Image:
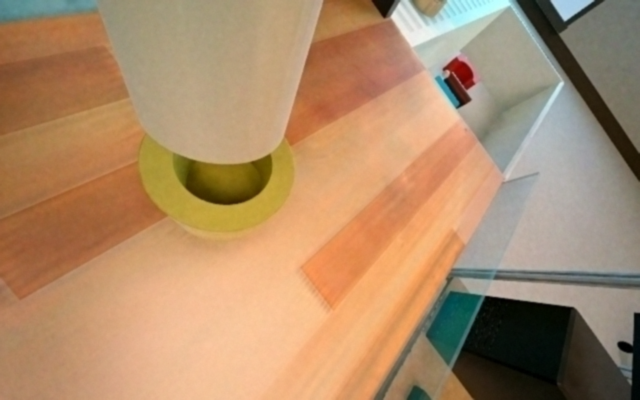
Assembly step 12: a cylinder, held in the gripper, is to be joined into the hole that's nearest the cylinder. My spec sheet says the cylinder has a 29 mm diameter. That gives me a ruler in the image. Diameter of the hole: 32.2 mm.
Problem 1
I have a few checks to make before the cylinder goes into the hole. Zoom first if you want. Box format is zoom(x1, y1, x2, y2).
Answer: zoom(50, 0, 340, 290)
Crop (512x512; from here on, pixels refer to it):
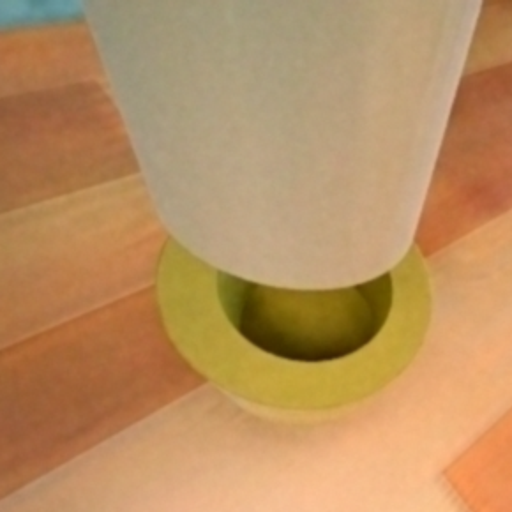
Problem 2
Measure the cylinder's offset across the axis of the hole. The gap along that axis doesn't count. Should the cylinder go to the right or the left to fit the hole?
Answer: It should go to the right.
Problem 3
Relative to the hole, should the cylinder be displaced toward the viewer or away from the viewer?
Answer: Away from the viewer
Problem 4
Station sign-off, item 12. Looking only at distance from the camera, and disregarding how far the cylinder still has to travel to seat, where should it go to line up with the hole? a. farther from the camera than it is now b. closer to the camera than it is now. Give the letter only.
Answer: a
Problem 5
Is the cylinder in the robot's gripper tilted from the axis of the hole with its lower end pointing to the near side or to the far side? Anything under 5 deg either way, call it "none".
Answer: near side
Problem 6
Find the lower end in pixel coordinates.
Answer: (300, 202)
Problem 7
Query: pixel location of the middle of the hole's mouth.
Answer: (311, 283)
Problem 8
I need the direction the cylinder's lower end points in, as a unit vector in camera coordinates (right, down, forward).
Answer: [-0.35, 0.53, 0.77]
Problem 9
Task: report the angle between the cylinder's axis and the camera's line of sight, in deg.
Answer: 51.6 deg
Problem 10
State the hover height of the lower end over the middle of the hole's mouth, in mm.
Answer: 30.6 mm
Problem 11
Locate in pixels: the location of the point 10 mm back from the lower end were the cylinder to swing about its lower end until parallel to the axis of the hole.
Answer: (298, 144)
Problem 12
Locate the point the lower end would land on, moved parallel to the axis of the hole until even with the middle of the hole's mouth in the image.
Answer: (303, 295)
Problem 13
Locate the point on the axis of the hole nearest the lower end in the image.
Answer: (313, 186)
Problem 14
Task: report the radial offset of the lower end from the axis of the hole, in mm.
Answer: 3.2 mm
